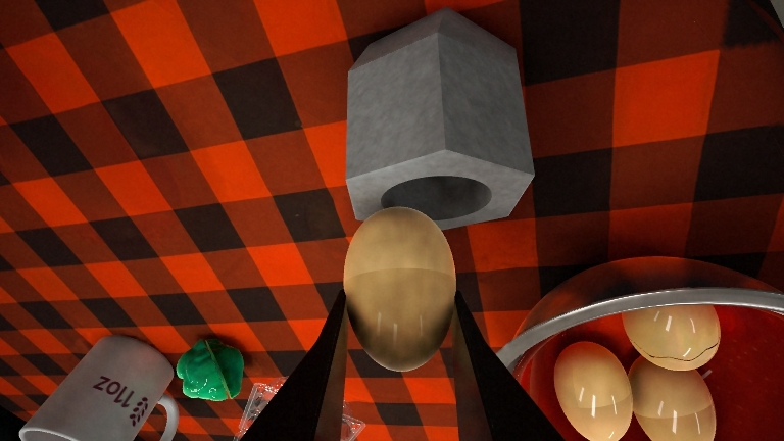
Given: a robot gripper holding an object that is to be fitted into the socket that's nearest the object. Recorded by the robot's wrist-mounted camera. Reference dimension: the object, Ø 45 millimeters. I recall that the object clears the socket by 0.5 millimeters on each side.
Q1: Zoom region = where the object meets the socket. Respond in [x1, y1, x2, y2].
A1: [260, 130, 550, 420]
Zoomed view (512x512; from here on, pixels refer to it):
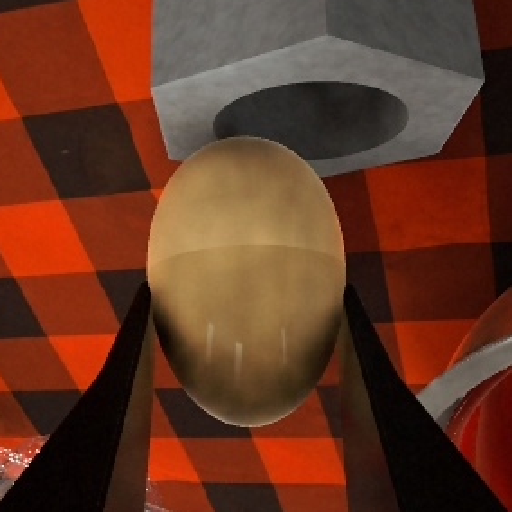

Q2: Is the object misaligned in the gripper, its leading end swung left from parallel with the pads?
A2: Yes

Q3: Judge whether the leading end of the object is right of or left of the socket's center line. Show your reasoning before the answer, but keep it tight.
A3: Leading end at (242, 142), socket at (309, 125)
Gap along the axis ≈ 1.6 mm
Pushed straight in, it lands at (241, 135)
Its miss has a component of 68.3 px left
Scale that way ≈ 4.17 px/mm
Offset = 68.3 / 4.17 = 16.4 mm
Final answer: Left

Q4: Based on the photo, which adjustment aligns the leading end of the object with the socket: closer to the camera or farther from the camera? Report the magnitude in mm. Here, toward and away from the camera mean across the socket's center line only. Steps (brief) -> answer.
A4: Leading end at (242, 142), socket at (309, 125)
Gap along the axis ≈ 1.6 mm
Pushed straight in, it lands at (241, 135)
Its miss has a component of 7.2 px farther from the camera
Scale that way ≈ 1.64 px/mm
Offset = 7.2 / 1.64 = 4.4 mm
Final answer: Closer, 4.4 mm
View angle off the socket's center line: 67°
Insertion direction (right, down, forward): [-0.02, -0.93, 0.36]
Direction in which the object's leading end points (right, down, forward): [-0.03, -0.94, 0.35]
